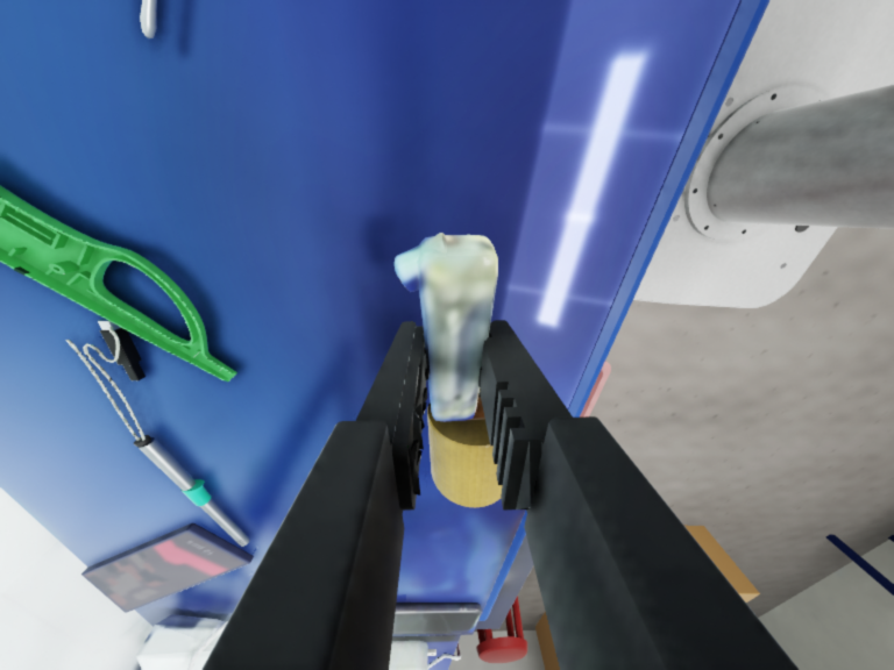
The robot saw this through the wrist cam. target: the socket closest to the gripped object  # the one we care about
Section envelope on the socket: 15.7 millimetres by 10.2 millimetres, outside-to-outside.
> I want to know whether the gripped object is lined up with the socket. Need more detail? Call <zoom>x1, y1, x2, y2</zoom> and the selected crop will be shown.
<zoom>310, 220, 570, 480</zoom>
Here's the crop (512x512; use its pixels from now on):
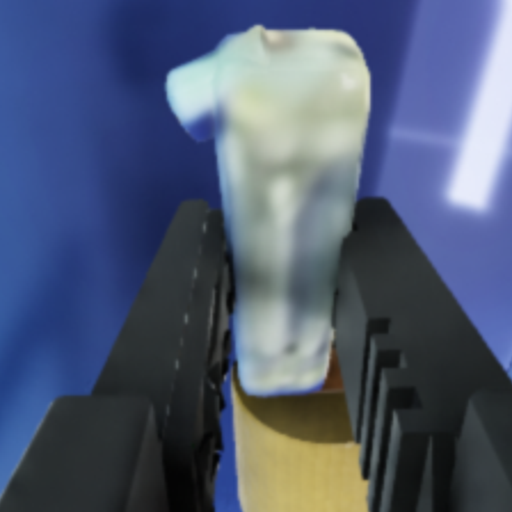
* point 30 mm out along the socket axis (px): (328, 221)
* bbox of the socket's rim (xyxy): [277, 348, 371, 392]
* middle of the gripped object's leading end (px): (281, 376)
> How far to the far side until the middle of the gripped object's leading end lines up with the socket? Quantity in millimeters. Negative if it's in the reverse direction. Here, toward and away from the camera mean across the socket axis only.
4
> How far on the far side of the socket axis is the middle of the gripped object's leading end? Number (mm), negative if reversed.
-4
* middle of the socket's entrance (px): (322, 369)
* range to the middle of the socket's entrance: 9.6 cm
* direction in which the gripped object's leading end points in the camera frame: [0.01, 0.69, 0.72]
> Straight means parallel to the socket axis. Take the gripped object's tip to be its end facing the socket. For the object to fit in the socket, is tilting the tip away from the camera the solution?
No
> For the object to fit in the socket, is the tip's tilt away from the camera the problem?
Yes
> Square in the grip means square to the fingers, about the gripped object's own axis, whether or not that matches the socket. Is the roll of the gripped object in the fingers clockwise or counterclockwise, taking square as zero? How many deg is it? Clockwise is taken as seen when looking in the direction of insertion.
counterclockwise, 2°
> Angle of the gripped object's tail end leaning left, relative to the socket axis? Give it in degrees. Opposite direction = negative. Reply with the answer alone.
-1
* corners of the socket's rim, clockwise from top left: (277, 352), (358, 348), (371, 387), (281, 392)
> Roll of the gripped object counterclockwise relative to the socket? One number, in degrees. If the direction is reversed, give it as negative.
-1
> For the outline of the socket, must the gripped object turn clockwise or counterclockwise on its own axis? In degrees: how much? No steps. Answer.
counterclockwise, 1°
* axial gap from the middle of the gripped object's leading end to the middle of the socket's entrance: 1 mm
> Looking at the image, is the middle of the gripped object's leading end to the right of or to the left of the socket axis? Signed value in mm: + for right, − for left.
-7
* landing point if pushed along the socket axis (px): (281, 381)
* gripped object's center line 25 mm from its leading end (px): (283, 291)
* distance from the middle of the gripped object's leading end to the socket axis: 8 mm
